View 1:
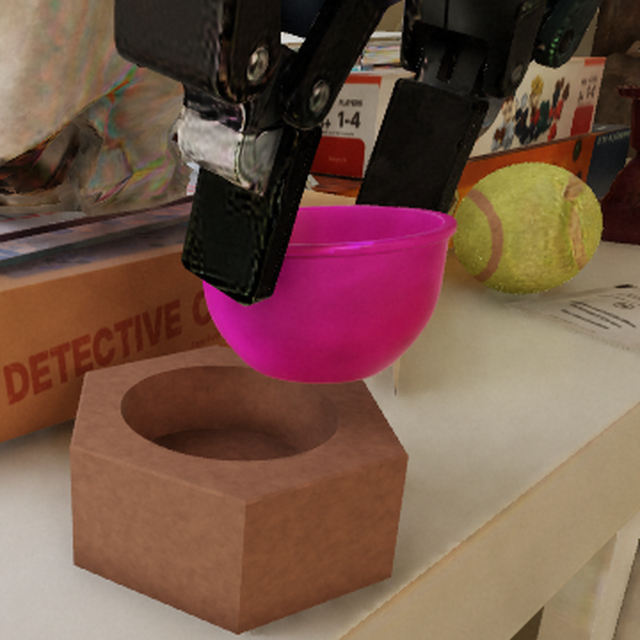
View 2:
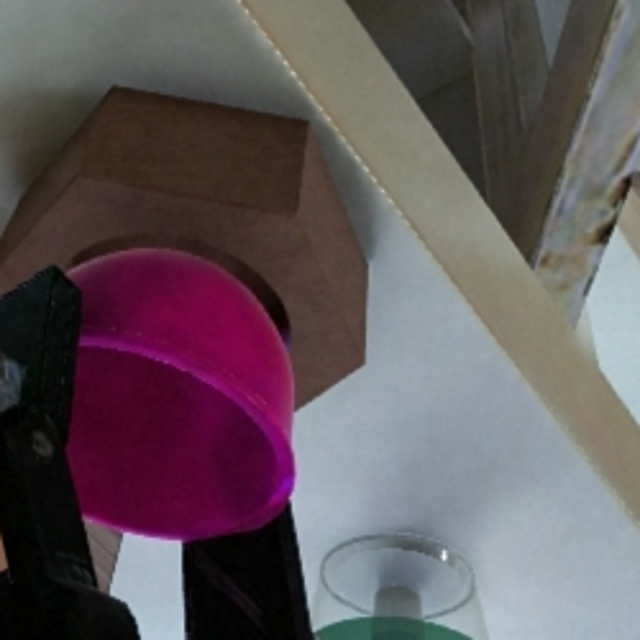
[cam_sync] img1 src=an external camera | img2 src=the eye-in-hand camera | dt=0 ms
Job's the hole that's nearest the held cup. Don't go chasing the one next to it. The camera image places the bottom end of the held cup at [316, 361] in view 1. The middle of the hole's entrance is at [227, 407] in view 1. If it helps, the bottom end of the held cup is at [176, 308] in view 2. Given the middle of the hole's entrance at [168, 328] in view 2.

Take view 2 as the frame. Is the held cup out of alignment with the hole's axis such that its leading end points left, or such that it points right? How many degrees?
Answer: right, 4°

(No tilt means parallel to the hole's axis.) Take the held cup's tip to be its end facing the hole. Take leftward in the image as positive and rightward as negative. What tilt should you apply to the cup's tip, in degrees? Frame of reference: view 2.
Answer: 4°
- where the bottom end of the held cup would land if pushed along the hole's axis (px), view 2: [188, 262]
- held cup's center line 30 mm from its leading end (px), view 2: [135, 428]
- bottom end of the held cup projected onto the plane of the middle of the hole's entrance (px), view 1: [312, 412]
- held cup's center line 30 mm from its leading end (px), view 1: [317, 242]

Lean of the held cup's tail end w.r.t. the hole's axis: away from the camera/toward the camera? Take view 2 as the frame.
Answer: away

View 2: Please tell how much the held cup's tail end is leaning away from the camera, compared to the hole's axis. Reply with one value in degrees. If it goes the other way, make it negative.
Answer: 4

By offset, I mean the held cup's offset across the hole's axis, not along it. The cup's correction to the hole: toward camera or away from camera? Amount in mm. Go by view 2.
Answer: Away from camera, 21.2 mm.

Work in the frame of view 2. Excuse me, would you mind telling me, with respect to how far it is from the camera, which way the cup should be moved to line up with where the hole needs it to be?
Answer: Farther from the camera
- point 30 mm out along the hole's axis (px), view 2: [142, 432]

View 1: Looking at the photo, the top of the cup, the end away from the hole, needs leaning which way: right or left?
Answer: right

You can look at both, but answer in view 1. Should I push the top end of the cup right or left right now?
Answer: Right
